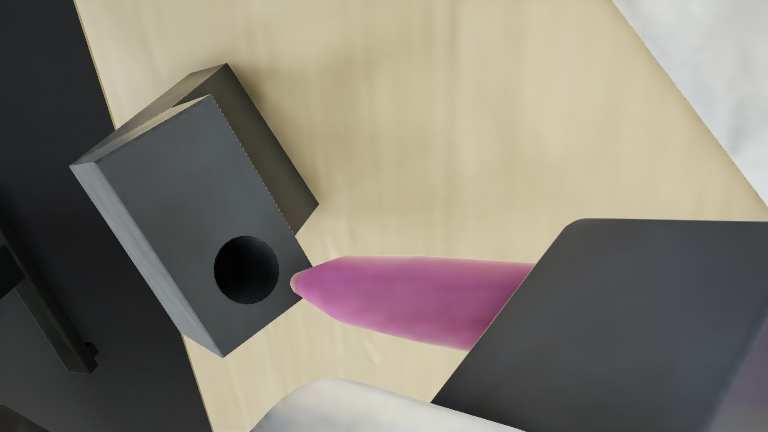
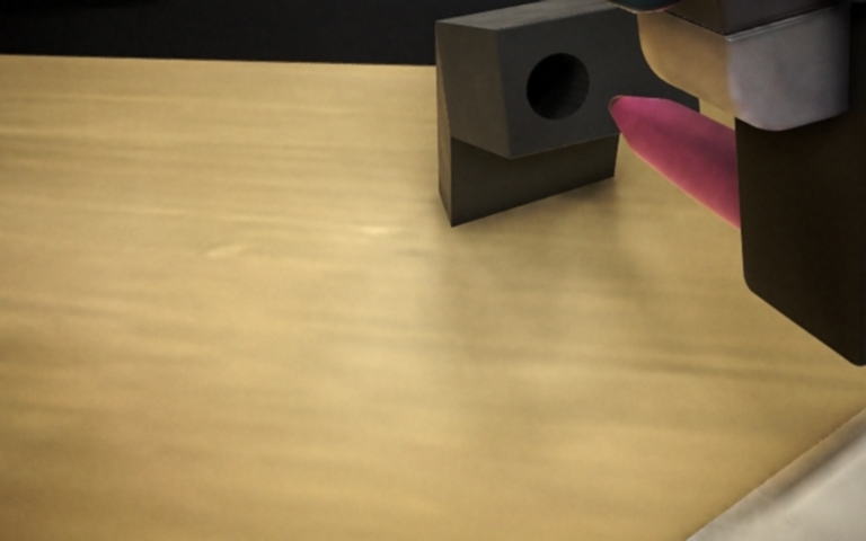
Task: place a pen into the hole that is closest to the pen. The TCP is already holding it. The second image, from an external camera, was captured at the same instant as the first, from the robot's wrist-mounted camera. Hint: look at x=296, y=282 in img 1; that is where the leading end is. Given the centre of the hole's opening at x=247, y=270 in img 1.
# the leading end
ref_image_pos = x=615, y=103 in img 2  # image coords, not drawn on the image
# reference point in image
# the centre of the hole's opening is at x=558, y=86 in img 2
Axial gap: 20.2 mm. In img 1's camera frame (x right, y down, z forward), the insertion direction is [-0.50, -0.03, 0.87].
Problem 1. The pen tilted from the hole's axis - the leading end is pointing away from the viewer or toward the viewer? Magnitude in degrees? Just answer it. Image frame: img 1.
8.7° toward
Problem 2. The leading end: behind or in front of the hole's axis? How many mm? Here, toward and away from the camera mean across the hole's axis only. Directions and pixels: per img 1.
0.6 mm behind
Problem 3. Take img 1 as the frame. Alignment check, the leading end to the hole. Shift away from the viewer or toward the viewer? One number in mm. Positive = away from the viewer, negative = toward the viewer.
-0.6
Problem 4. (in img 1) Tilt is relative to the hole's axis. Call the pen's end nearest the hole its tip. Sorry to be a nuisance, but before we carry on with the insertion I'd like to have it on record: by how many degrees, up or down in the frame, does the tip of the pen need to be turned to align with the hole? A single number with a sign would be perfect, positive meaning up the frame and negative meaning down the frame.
+4.1°
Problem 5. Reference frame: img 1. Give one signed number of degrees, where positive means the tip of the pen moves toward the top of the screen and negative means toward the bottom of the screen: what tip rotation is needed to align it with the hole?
4.1
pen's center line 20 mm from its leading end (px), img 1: x=380, y=293
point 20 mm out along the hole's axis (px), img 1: x=292, y=282
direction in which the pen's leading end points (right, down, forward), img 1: [-0.63, 0.00, 0.77]
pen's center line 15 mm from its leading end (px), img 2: x=662, y=132
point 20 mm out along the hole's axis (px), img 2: x=617, y=100
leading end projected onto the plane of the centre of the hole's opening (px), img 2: x=556, y=89
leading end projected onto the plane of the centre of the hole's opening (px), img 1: x=250, y=270
